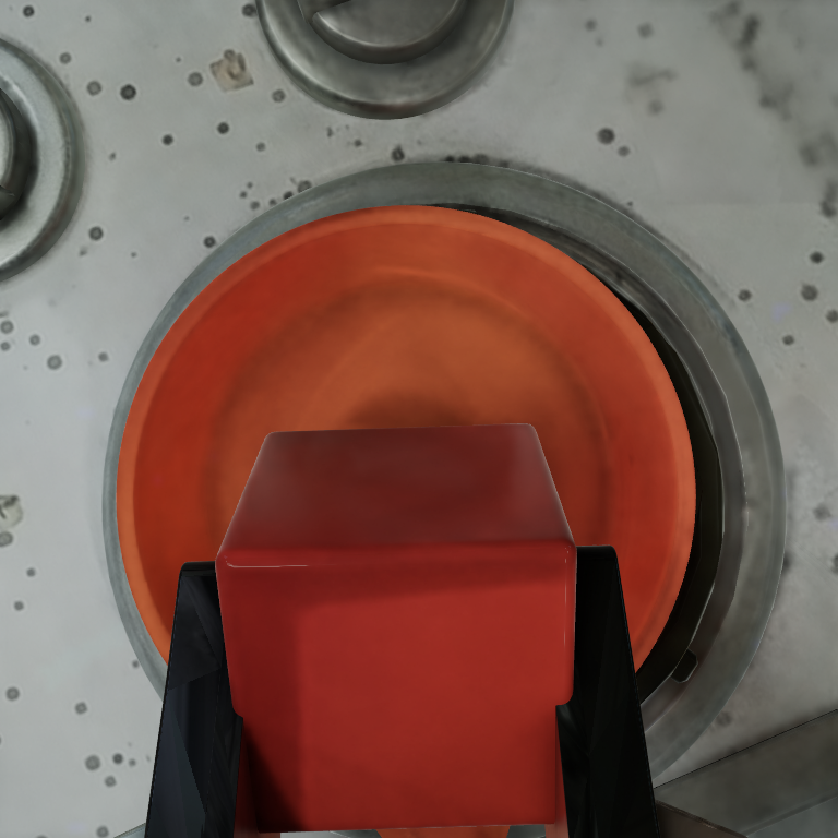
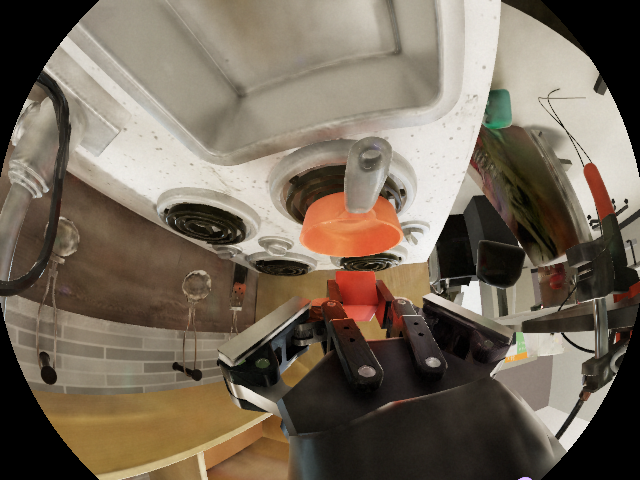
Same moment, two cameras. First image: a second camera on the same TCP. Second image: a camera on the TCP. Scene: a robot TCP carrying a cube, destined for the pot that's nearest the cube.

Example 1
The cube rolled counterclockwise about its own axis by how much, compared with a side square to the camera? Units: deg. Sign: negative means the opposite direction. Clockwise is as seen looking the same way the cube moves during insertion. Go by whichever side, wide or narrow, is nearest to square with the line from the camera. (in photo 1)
3
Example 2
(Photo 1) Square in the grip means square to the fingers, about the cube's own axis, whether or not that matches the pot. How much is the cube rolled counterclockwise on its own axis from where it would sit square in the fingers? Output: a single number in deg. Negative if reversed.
-1
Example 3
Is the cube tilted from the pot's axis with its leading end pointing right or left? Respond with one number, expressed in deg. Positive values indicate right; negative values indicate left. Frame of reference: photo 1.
-1
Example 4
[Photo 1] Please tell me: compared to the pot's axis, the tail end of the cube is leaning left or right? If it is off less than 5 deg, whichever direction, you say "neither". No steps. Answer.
neither
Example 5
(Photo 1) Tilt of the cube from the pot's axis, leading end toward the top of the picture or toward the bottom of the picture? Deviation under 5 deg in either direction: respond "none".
up
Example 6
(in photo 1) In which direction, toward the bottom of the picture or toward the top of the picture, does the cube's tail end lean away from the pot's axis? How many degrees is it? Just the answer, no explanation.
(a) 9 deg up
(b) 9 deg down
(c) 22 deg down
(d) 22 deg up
c
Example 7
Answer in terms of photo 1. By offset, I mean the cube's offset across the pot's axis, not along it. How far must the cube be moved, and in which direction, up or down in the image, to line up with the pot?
3.5 mm up
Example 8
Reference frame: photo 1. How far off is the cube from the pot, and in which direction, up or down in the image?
3.5 mm down
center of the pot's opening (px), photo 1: (404, 495)
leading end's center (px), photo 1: (405, 542)
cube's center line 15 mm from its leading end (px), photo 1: (403, 613)
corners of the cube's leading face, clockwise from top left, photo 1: (264, 428), (535, 419), (533, 646), (286, 654)
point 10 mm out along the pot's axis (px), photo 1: (402, 499)
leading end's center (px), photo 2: (352, 281)
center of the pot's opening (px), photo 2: (351, 241)
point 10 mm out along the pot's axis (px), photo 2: (352, 252)
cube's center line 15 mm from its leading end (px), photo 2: (354, 297)
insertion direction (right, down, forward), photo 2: [0.02, -0.93, 0.36]
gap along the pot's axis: 34.7 mm
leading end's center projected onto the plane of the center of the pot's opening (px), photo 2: (351, 240)
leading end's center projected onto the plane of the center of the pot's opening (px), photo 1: (410, 518)
